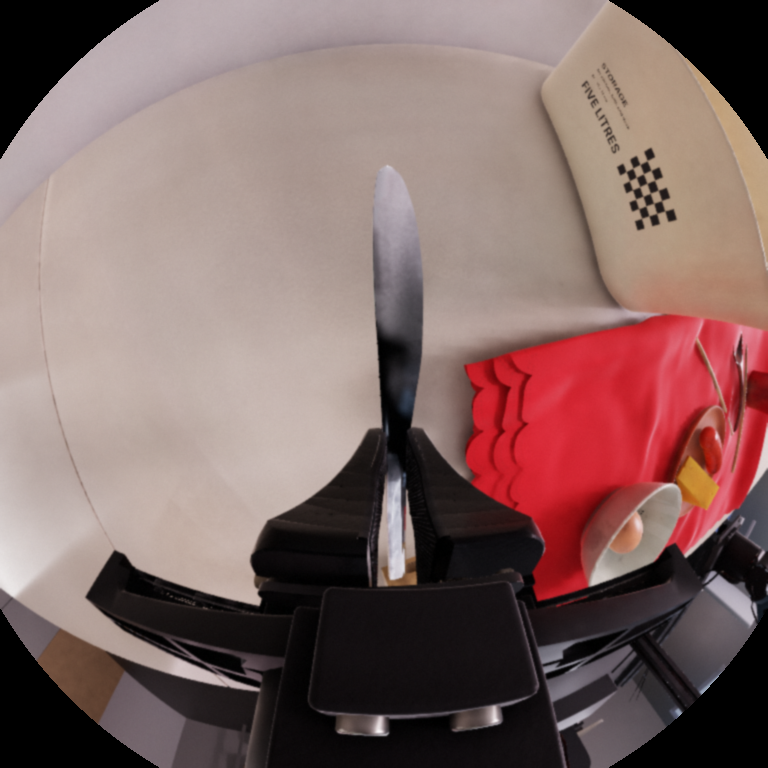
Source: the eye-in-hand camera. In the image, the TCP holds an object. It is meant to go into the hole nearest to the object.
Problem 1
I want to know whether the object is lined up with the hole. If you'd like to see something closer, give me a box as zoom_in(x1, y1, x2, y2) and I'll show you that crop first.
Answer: zoom_in(350, 530, 450, 630)
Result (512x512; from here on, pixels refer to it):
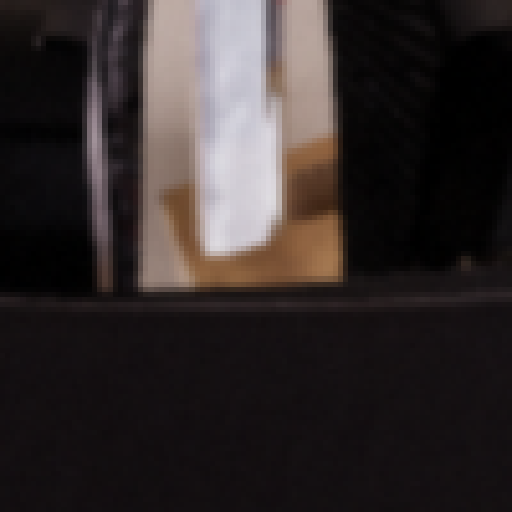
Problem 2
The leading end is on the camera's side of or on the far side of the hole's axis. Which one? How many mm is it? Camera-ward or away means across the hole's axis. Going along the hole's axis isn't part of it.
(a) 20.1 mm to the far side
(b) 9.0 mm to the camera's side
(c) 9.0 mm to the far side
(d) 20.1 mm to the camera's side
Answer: b
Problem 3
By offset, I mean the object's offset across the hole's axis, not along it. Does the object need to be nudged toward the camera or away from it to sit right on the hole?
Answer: Away from it
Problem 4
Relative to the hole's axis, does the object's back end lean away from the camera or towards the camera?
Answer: away
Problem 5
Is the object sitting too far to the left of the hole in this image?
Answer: Yes
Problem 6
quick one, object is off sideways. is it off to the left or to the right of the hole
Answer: to the left
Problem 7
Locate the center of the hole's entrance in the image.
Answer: (321, 188)
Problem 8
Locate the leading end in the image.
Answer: (241, 242)
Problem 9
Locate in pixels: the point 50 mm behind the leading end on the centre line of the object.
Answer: (241, 23)
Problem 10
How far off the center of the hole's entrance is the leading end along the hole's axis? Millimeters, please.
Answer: 3.9 mm
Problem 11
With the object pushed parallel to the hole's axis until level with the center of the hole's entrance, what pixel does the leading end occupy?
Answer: (242, 250)
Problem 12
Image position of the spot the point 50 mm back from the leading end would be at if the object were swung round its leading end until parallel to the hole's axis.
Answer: (235, 113)
